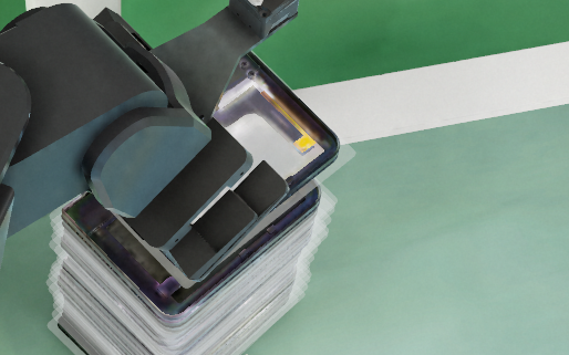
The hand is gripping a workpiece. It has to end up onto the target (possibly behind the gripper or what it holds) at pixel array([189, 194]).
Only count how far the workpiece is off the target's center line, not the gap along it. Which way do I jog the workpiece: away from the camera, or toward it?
toward
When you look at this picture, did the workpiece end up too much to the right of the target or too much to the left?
right
